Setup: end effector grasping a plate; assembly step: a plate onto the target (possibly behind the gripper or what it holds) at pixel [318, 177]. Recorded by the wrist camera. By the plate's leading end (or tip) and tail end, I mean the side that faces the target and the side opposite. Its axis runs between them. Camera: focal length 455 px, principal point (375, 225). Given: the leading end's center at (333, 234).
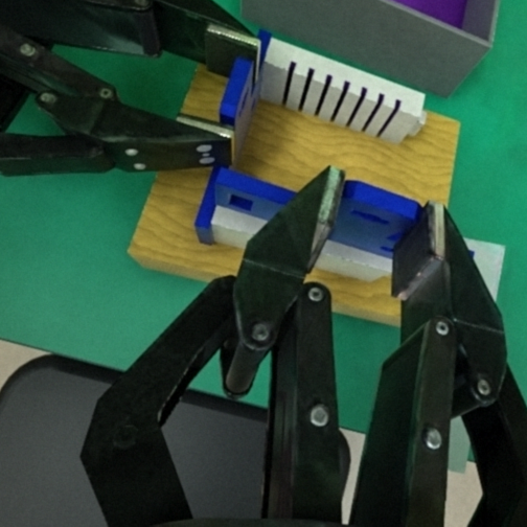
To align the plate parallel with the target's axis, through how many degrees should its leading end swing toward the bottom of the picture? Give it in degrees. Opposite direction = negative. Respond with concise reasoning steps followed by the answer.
Leading end at (333, 234)
50 mm back along its center line: (369, 210)
If it were straight, that would be at (364, 200)
The difference has a component of 10.2 px toward the bottom of the picture
At about 2.87 px/mm, that's 10.2 / 2.87 = 3.6 mm
Its tail end leans asin(3.6 / 50) = 4° that way, so its leading end points toward the top of the picture
Answer: 4
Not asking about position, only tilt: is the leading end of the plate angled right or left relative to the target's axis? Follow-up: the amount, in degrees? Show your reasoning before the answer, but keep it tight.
Leading end at (333, 234)
50 mm back along its center line: (369, 210)
If it were straight, that would be at (364, 200)
The difference has a component of 5.1 px right
At about 2.91 px/mm, that's 5.1 / 2.91 = 1.8 mm
Its tail end leans asin(1.8 / 50) = 2° that way, so its leading end points left
Answer: left, 2°
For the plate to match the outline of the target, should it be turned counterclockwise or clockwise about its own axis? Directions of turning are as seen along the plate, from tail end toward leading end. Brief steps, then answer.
Across its leading end, its midline runs from (217, 198) to (435, 266)
Matched to the target, that would run from (216, 201) to (435, 263)
So it's rolled about 2° clockwise
Answer: counterclockwise
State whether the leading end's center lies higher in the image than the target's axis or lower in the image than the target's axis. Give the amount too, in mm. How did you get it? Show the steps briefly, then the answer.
Leading end at (333, 234), target at (318, 177)
Gap along the axis ≈ 37.2 mm
Pushed straight on, it lands at (318, 251)
Its miss has a component of 73.7 px toward the bottom of the picture
Scale that way ≈ 1.84 px/mm
Offset = 73.7 / 1.84 = 40.1 mm
Answer: lower, 40.1 mm
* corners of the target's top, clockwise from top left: (209, 32), (461, 121), (429, 325), (125, 253)
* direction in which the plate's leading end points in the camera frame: [-0.32, 0.18, 0.93]
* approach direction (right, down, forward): [-0.29, 0.25, 0.92]
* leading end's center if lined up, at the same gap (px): (333, 149)
